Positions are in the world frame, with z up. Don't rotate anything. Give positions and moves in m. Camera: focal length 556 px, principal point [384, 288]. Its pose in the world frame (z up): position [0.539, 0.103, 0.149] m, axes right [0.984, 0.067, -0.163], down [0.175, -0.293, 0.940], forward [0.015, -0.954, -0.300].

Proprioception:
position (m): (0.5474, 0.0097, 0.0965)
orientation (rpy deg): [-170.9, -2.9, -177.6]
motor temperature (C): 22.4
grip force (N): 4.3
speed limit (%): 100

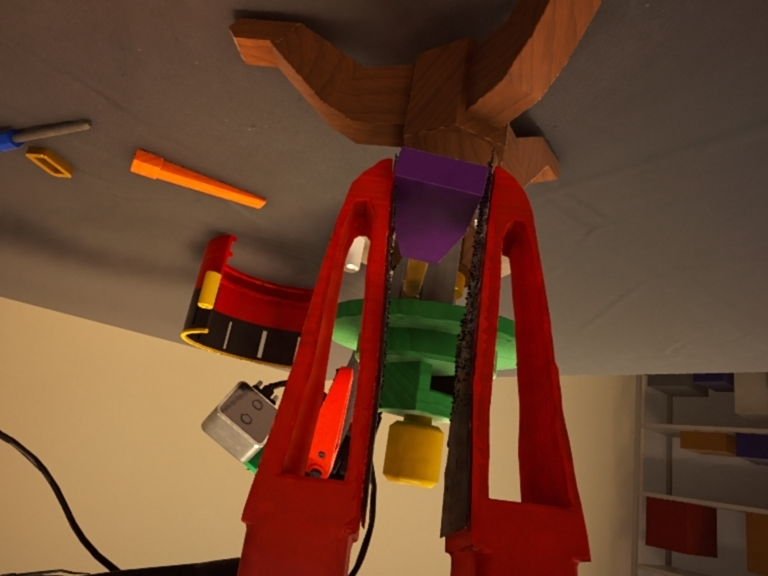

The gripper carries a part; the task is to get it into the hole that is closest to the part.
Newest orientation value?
[-170.9, -2.9, -177.6]

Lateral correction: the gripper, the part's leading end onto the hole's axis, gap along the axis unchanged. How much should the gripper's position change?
(-0.0003, 0.0000, -0.0002)

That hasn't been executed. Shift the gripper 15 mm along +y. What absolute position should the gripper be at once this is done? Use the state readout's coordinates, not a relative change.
(0.5474, 0.0247, 0.0965)
